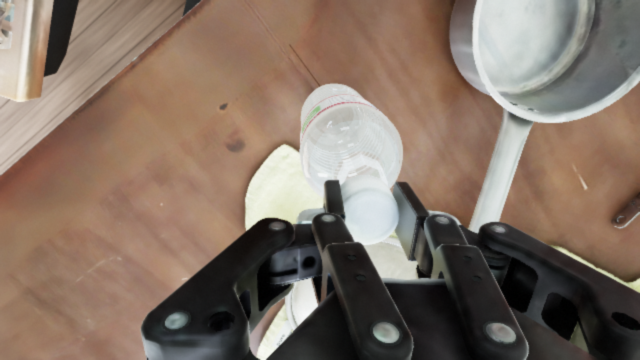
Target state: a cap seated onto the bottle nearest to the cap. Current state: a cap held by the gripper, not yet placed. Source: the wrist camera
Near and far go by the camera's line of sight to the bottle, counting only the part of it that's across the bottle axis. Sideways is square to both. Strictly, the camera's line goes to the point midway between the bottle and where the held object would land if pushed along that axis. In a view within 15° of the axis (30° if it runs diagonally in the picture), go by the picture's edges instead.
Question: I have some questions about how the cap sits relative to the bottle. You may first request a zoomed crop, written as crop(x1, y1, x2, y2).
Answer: crop(280, 150, 410, 280)
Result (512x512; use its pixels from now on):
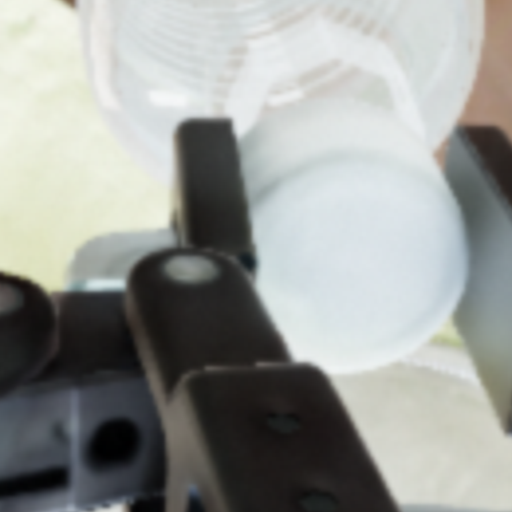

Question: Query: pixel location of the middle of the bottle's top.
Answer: (331,139)

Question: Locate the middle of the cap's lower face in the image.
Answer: (324,208)

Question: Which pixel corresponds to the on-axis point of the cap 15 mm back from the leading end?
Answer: (344,261)

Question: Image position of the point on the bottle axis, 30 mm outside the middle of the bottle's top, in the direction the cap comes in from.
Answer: (378,243)

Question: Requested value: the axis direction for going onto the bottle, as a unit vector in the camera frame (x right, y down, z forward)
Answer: [-0.05, -0.36, 0.93]

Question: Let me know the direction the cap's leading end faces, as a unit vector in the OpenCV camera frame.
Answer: [-0.04, -0.36, 0.93]

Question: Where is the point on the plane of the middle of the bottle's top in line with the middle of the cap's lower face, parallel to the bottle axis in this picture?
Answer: (321,199)

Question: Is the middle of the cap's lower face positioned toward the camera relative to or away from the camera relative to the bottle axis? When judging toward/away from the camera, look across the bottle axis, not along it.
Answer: Away

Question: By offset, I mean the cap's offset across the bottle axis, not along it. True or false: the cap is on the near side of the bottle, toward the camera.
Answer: False
